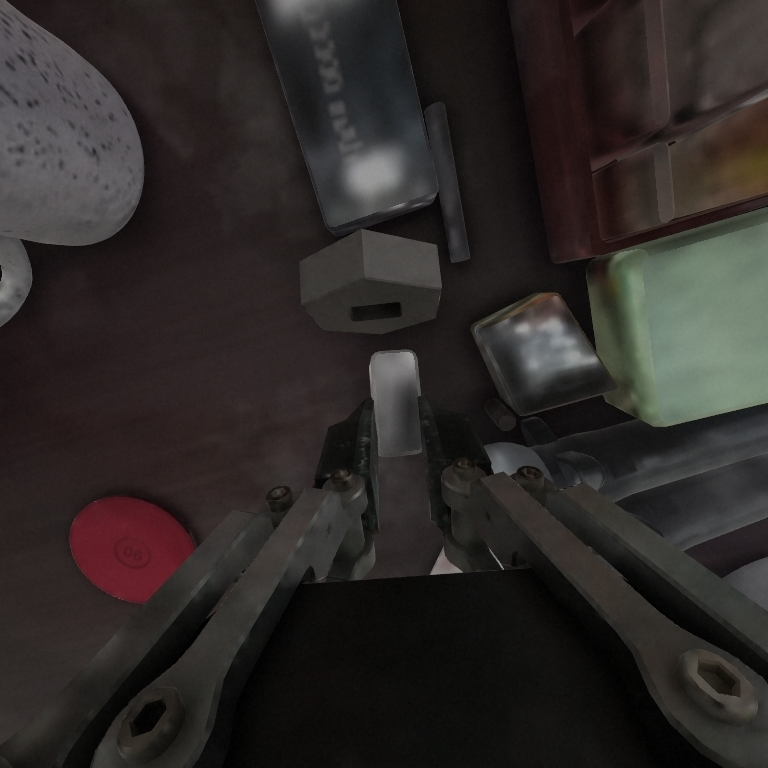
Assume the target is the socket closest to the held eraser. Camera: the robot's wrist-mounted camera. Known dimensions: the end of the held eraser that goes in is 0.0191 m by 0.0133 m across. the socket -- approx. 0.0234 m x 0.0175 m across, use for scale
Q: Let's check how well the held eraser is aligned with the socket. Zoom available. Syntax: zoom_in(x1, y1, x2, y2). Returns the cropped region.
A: zoom_in(230, 280, 470, 520)
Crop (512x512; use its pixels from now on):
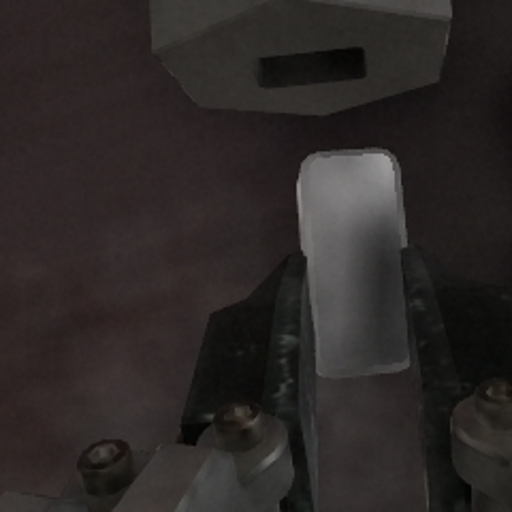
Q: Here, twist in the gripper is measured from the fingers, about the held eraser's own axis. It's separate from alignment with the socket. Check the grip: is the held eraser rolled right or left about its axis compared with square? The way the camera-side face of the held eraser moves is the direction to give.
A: Right
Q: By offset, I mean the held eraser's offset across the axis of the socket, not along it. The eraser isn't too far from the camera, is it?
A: No, it isn't.
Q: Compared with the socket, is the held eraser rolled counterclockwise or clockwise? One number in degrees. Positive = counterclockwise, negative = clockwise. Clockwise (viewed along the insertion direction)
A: -10
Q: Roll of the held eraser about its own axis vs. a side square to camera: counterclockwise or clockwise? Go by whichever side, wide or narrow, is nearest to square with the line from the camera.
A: Clockwise
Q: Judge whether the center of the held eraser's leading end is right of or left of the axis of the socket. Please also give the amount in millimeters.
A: Right, 5.7 mm
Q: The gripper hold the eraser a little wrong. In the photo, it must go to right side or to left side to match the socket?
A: Left side
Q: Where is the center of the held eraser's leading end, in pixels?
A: [345, 157]
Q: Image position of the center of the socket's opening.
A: [309, 69]
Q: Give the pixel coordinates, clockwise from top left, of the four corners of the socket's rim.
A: [245, 59], [364, 46], [367, 78], [261, 89]
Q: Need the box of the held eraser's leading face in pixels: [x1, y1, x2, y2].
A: [300, 145, 393, 168]
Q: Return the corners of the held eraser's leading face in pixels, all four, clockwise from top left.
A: [304, 149], [393, 145], [381, 163], [300, 168]
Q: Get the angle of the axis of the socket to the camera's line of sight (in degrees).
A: 68°
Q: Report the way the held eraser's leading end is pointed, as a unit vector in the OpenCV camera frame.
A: [-0.08, -0.98, 0.18]
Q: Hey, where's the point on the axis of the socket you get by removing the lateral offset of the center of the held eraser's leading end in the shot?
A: [317, 164]
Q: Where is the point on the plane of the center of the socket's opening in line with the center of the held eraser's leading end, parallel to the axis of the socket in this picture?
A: [336, 59]
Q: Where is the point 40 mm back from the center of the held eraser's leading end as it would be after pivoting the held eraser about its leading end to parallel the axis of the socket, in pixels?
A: [363, 364]
